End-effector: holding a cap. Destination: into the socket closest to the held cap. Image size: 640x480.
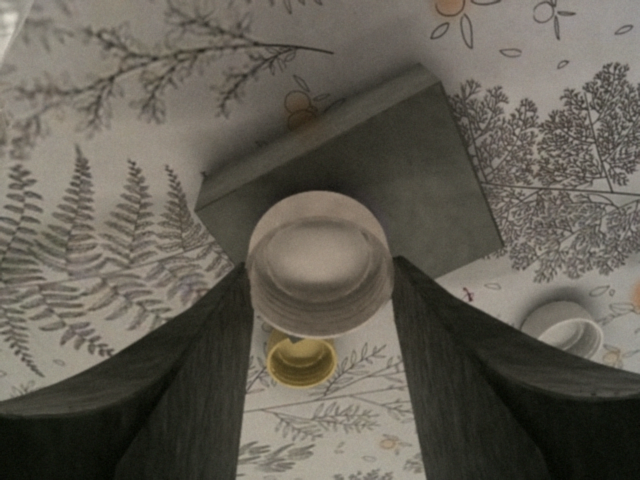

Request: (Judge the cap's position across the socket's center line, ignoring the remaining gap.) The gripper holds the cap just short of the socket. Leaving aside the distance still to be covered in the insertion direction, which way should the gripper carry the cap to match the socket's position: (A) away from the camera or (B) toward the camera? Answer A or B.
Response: A
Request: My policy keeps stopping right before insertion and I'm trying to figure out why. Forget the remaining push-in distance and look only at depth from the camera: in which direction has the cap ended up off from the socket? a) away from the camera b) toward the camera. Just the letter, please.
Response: b
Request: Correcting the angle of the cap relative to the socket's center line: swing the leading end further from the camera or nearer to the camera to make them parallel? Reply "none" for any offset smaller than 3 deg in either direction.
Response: none
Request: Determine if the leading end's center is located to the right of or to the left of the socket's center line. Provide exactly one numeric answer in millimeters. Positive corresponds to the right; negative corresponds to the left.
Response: -1.4
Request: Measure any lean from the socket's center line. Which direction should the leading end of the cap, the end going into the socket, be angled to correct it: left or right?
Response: left
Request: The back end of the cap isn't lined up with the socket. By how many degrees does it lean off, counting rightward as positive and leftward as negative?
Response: -3°
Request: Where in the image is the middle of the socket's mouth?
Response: [321, 242]
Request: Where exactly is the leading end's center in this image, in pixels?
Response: [318, 249]
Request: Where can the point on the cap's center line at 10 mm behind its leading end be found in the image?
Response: [318, 268]
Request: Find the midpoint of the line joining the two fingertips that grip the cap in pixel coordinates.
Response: [318, 252]
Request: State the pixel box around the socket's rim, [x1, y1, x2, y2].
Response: [260, 187, 380, 291]
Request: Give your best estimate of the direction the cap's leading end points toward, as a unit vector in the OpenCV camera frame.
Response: [-0.02, -0.52, 0.86]
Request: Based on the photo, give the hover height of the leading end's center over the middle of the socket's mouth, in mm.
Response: 21.0
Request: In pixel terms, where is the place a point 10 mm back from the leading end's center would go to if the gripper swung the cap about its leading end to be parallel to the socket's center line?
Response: [320, 268]
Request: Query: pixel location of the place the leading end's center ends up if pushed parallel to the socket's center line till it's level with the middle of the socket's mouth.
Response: [313, 216]
